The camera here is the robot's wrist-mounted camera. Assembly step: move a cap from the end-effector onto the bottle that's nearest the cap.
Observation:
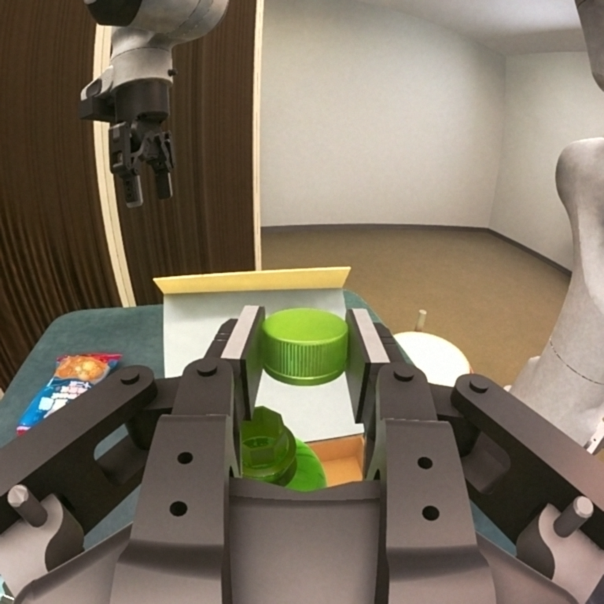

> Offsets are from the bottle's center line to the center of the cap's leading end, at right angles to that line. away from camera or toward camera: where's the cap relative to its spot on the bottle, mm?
away from camera, 4.1 mm
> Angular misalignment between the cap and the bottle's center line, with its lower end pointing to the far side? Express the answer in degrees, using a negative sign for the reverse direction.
-10
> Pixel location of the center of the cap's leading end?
(304, 362)
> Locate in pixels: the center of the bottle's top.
(256, 427)
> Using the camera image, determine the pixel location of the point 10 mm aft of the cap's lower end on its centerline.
(304, 338)
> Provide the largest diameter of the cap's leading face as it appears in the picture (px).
84
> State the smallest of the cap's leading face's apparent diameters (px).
43
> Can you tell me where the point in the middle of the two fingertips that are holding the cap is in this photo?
(304, 339)
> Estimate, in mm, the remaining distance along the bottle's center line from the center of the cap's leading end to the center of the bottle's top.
32.0 mm
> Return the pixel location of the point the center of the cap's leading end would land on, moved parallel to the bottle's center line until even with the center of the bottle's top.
(301, 418)
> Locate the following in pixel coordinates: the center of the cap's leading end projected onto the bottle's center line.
(250, 371)
